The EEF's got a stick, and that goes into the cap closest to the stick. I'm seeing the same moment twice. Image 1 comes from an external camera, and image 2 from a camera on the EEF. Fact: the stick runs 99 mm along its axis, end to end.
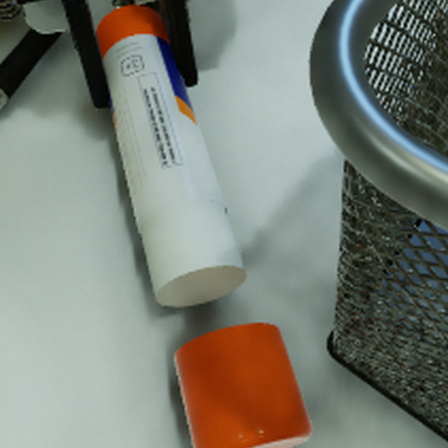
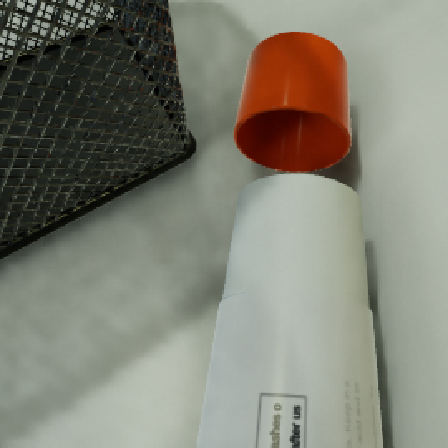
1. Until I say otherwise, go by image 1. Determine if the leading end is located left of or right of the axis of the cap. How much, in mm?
2.5 mm left
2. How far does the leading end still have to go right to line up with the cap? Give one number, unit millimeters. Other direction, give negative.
2.5
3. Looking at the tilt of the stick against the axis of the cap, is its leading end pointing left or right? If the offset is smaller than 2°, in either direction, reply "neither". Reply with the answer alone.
neither
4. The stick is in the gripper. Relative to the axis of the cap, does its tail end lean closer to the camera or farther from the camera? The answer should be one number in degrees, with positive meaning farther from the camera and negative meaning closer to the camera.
-1.3
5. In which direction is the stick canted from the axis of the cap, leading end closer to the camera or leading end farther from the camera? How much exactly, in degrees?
1.3° farther
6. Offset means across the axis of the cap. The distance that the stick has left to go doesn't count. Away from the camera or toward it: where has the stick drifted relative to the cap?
Toward it
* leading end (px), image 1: (201, 287)
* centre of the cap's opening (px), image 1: (226, 344)
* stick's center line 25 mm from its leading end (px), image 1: (179, 207)
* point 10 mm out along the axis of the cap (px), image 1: (216, 306)
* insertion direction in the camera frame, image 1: [0.21, 0.81, -0.54]
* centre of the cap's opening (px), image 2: (291, 143)
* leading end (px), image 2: (299, 205)
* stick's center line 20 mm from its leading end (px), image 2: (294, 317)
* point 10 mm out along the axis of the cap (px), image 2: (288, 183)
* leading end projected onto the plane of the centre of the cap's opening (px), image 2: (302, 140)
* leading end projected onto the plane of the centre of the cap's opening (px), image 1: (216, 344)
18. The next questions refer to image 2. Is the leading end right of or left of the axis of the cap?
right
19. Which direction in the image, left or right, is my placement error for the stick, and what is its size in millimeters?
Right, 2.5 mm
